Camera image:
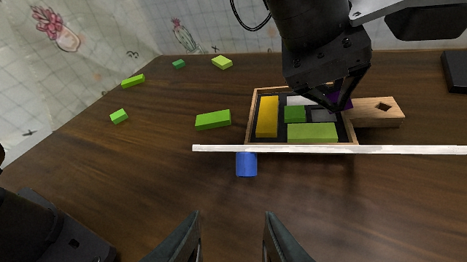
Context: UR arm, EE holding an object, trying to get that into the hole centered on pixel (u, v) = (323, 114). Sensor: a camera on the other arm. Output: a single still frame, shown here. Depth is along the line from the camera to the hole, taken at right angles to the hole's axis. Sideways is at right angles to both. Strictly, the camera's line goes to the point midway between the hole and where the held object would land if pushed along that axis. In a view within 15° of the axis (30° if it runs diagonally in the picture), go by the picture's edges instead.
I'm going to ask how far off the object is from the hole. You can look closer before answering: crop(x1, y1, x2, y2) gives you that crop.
crop(280, 50, 390, 160)
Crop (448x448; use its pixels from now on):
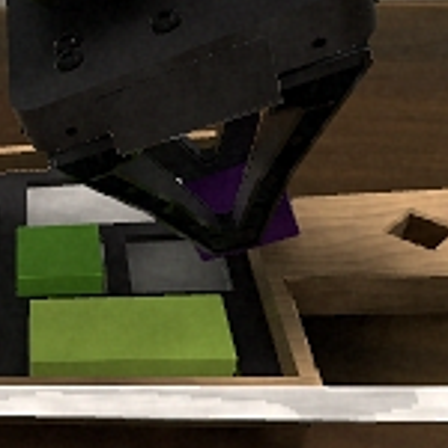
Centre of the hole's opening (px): (176, 261)
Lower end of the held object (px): (242, 218)
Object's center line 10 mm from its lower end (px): (233, 198)
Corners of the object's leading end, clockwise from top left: (190, 202), (282, 172), (301, 236), (202, 264)
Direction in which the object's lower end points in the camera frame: [0.60, 0.53, 0.60]
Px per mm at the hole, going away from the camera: 2.0
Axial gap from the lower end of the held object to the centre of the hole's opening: 16 mm
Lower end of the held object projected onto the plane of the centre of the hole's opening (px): (234, 256)
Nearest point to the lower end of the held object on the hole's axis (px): (181, 223)
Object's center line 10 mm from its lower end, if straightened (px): (248, 192)
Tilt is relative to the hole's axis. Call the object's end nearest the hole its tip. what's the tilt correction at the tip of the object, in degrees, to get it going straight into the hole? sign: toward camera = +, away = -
+14°
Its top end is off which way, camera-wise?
Toward the camera.
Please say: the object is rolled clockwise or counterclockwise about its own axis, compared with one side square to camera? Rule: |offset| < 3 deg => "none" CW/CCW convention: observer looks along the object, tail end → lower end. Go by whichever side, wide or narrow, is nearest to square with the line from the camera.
Clockwise
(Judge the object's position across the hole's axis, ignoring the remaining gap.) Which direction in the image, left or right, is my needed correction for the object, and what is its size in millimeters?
Left, 17 mm
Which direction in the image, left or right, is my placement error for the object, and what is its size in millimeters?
Right, 17 mm
